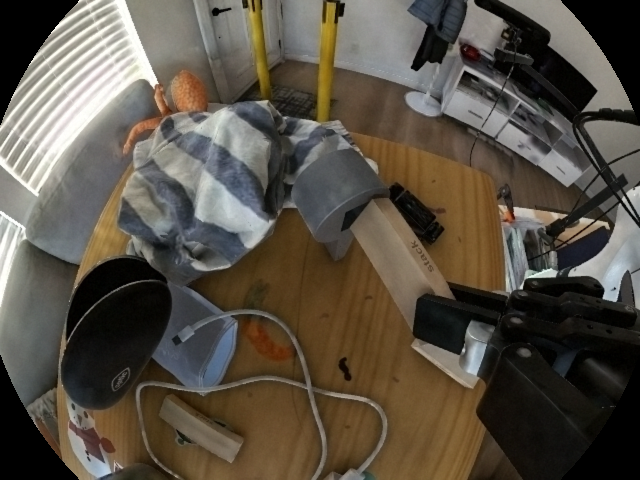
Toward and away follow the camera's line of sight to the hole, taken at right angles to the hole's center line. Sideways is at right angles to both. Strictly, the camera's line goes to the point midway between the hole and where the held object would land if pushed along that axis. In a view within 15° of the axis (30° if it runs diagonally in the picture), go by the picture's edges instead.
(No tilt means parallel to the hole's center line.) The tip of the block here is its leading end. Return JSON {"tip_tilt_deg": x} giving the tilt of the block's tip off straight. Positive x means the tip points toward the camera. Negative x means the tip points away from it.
{"tip_tilt_deg": -4}

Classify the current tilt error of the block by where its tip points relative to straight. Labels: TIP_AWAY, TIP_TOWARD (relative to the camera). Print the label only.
TIP_AWAY

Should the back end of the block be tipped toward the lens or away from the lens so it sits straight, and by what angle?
Away from the lens, 4°

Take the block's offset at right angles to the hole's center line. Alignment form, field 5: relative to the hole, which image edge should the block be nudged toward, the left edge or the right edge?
Left edge

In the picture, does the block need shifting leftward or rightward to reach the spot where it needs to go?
It needs shifting leftward.

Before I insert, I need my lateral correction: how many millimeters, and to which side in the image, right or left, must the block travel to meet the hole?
8.3 mm, left

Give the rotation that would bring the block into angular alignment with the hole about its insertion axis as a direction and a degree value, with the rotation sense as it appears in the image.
anticlockwise 27 deg

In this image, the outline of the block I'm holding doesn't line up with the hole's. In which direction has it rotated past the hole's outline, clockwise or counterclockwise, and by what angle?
Clockwise, 27°.
